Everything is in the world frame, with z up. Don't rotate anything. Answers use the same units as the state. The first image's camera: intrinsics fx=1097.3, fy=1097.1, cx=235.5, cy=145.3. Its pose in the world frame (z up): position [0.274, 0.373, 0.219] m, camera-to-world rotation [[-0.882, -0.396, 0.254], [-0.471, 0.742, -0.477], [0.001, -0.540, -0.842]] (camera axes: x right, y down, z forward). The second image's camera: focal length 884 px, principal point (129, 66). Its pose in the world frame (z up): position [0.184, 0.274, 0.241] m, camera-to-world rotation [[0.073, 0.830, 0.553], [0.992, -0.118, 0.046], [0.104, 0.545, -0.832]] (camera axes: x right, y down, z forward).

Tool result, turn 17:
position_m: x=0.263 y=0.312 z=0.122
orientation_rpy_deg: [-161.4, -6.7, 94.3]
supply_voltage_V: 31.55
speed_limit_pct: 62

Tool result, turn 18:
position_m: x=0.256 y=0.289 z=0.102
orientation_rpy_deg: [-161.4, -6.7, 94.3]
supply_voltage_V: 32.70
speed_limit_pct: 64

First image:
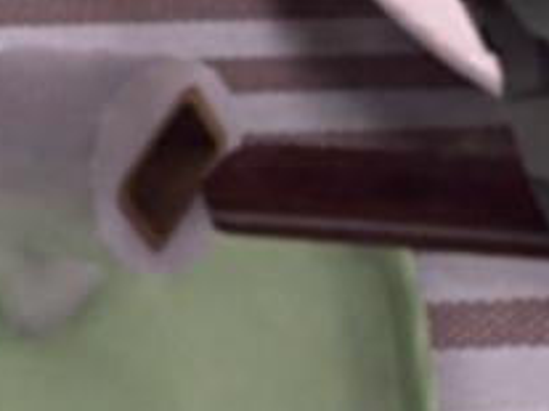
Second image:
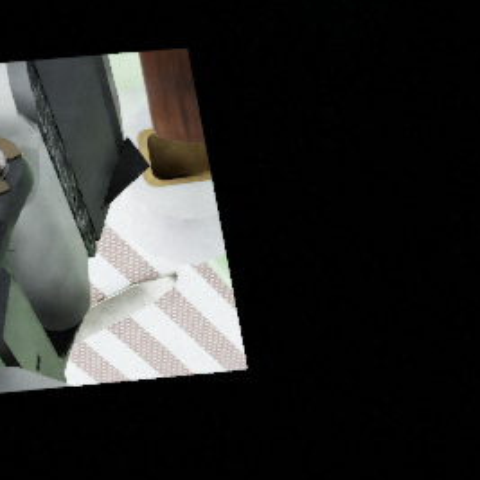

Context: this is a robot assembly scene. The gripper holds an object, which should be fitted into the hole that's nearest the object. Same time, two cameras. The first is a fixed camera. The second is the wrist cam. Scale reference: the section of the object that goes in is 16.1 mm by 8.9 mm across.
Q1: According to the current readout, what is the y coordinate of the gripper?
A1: 0.289 m
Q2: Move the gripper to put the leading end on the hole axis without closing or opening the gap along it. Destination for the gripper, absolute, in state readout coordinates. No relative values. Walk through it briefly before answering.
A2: Now at x=0.256 y=0.289 z=0.102
Move by x=0.001 y=0.000 z=0.003
x: 0.256 + 0.001 = 0.257
y: 0.289 + 0.000 = 0.289
z: 0.102 + 0.003 = 0.105
Final answer: x=0.257 y=0.289 z=0.105
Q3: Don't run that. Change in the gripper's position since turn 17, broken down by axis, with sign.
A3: x=-0.007 y=-0.023 z=-0.020
